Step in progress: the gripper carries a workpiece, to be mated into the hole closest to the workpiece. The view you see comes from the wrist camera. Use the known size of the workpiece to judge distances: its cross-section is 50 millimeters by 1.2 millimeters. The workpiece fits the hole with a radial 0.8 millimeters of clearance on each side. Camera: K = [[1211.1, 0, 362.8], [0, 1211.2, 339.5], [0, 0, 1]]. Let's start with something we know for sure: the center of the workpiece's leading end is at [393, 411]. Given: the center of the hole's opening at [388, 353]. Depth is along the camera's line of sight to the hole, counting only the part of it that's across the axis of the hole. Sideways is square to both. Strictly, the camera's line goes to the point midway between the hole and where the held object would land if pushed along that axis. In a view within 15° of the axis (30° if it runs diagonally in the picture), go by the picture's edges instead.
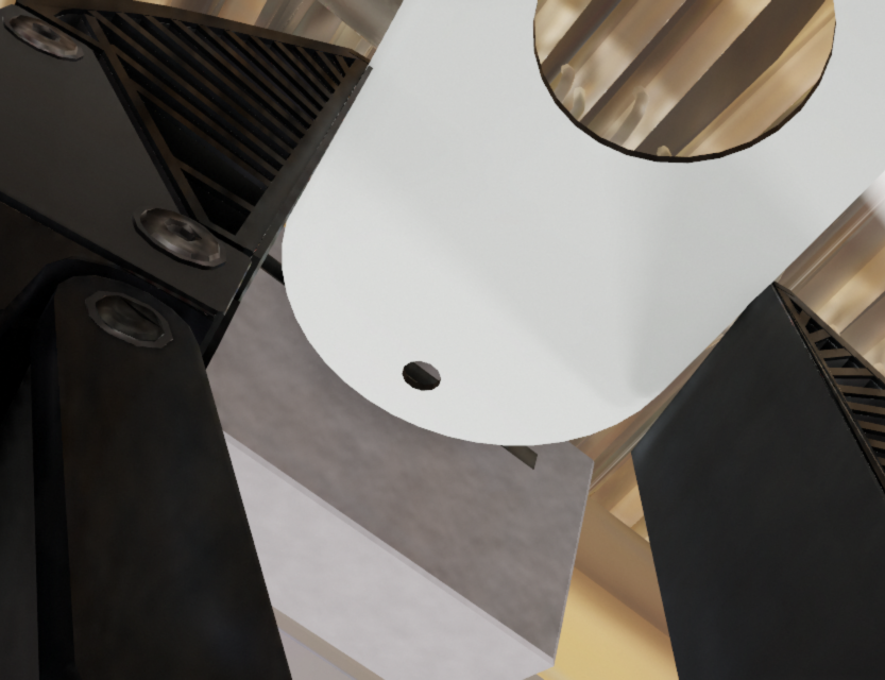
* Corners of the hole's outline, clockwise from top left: [263, 252], [511, 436], [507, 448], [257, 263]
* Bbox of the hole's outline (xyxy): [257, 252, 511, 448]
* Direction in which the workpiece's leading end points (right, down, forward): [-0.41, 0.60, 0.68]
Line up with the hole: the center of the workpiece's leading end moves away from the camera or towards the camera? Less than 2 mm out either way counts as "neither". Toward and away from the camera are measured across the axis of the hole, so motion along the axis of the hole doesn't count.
Away
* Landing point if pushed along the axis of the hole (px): [317, 467]
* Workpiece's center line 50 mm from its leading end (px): [596, 143]
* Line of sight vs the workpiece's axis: 45°
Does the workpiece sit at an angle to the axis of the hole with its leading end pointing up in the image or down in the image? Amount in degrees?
Down, 12°
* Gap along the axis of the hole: 0.0190 m
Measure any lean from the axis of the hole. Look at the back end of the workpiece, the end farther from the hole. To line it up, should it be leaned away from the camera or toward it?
Away
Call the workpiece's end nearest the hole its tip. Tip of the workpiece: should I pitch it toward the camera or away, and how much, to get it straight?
Toward, 2°
